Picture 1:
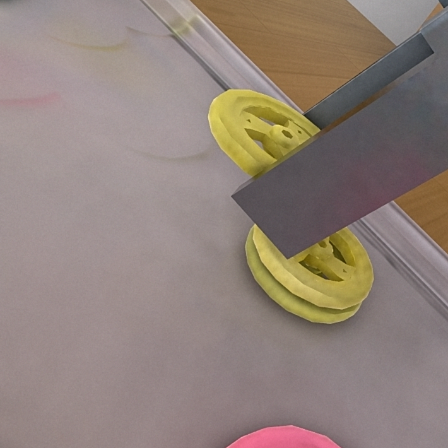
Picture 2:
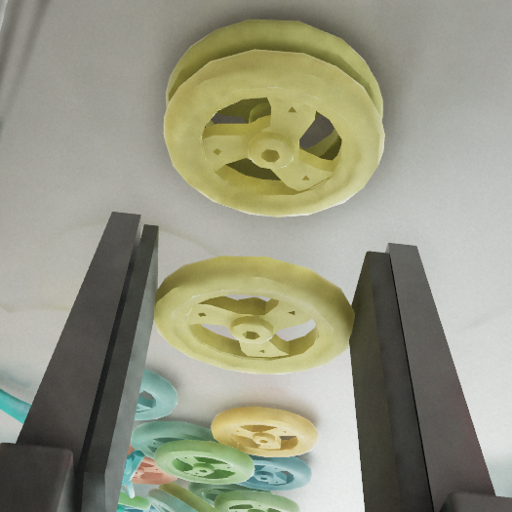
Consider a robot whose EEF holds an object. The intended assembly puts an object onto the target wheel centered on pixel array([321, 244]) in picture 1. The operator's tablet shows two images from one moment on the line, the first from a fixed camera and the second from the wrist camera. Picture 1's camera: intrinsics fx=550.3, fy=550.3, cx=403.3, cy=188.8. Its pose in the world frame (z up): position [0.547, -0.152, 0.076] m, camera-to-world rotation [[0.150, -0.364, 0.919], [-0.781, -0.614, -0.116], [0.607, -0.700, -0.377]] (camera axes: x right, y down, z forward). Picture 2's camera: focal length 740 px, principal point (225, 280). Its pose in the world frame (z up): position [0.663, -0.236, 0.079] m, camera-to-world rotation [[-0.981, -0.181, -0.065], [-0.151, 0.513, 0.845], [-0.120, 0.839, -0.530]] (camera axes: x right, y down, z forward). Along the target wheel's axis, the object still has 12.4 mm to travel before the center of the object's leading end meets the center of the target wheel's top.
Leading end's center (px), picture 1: (274, 152)
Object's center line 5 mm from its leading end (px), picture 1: (287, 134)
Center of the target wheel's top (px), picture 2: (271, 156)
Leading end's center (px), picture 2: (254, 306)
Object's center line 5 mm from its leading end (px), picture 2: (251, 335)
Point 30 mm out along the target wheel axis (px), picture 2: (248, 349)
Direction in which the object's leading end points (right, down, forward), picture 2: [0.12, -0.84, 0.53]
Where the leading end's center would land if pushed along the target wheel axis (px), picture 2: (261, 240)
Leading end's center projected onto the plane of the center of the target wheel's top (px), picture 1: (244, 193)
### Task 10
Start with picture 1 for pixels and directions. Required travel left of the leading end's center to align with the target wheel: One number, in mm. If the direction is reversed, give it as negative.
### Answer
-20.0
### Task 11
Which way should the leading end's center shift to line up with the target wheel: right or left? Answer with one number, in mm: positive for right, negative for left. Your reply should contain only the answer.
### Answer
20.0
